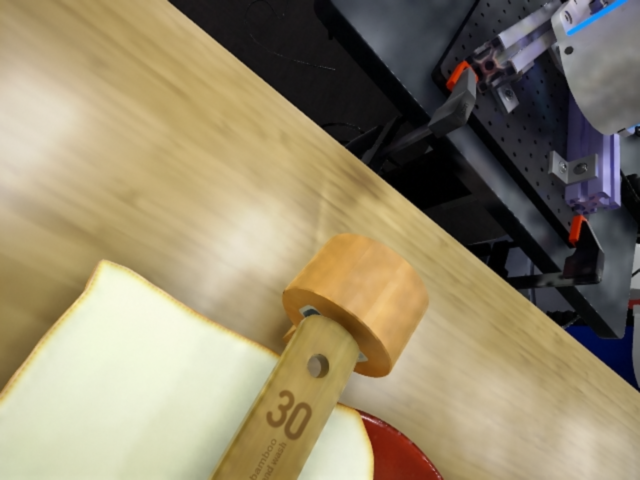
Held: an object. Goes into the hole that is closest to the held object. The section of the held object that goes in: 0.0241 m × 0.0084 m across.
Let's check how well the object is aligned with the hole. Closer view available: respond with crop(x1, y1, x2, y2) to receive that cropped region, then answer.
crop(150, 200, 430, 480)
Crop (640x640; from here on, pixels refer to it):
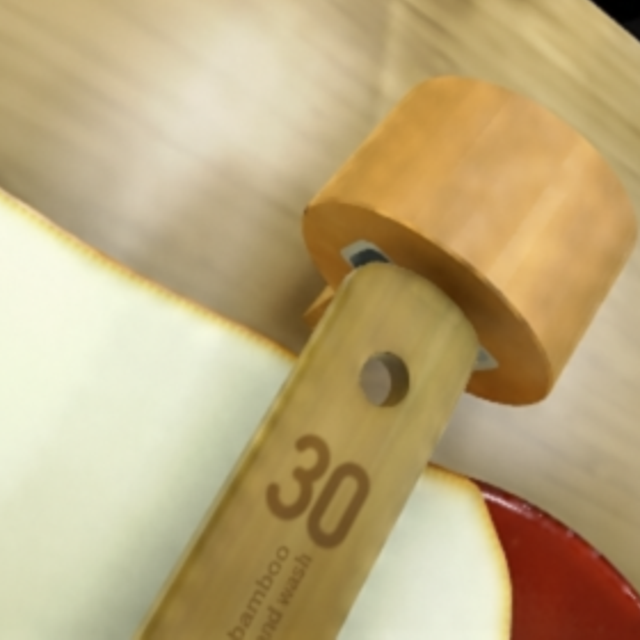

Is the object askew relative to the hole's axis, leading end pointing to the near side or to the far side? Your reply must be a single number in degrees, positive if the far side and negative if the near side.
-3

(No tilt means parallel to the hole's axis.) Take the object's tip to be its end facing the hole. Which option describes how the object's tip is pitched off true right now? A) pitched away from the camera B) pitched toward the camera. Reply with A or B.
B

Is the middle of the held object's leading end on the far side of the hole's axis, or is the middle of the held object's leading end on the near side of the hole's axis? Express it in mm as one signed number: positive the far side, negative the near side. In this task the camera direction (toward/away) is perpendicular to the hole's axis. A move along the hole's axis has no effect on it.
-16.1

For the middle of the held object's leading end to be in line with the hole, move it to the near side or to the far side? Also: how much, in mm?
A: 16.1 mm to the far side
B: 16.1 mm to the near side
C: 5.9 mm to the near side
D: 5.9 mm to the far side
A

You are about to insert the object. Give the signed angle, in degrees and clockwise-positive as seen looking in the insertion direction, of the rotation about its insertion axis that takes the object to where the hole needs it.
+4°

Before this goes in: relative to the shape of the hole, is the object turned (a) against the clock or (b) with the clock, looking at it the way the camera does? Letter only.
a

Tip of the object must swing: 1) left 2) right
2

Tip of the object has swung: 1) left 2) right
1

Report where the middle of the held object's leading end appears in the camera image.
x=428, y=286

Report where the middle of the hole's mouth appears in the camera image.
x=417, y=307

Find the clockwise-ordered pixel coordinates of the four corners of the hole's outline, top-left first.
x=345, y=258, x=373, y=245, x=493, y=359, x=457, y=364

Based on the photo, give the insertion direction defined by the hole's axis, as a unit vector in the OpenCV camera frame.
[0.58, -0.64, 0.51]

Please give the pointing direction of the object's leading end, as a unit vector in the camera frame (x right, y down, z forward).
[0.50, -0.72, 0.48]

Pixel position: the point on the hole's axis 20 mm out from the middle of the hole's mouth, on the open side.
x=350, y=399

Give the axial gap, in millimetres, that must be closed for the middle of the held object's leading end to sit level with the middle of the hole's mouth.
2.2 mm

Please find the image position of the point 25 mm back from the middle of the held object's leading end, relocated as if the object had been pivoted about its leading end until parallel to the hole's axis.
x=334, y=415

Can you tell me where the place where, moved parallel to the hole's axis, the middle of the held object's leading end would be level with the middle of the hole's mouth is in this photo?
x=435, y=276

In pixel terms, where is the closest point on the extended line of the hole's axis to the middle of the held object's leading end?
x=410, y=317
